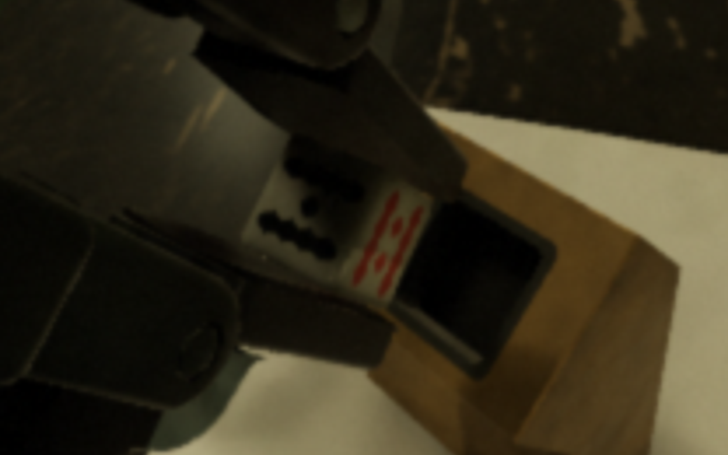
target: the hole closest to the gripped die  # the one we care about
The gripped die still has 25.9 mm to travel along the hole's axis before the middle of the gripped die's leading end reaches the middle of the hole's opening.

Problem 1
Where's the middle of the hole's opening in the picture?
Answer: [462, 275]

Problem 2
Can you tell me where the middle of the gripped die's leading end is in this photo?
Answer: [365, 235]

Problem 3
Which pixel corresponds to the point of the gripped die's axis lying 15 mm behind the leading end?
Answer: [312, 206]

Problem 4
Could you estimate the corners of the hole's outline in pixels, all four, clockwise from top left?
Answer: [449, 192], [545, 253], [477, 367], [386, 295]

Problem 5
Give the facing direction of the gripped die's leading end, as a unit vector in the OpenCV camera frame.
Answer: [0.48, 0.39, 0.78]

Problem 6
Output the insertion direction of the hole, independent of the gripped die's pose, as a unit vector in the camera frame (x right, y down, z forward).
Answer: [0.58, 0.39, 0.72]

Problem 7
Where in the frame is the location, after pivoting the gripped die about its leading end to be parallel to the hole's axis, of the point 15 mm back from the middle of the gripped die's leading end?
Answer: [301, 205]

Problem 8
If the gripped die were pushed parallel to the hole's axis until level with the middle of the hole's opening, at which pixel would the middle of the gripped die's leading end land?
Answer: [453, 275]

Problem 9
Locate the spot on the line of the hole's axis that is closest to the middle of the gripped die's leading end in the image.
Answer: [375, 234]

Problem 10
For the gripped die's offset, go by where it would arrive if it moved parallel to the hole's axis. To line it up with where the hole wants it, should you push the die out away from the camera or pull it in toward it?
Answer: Pull in

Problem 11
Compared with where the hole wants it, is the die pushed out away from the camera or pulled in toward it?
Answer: Pushed out

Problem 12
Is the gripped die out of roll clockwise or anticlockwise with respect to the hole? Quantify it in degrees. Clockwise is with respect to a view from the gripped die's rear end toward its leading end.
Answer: Anticlockwise, 9.2 degrees

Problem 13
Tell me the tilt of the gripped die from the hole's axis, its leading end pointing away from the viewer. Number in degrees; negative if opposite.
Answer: 6.3

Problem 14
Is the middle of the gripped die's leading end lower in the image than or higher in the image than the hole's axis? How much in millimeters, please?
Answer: Lower, 0.6 mm

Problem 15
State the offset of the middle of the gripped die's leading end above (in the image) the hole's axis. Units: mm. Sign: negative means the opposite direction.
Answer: -0.6
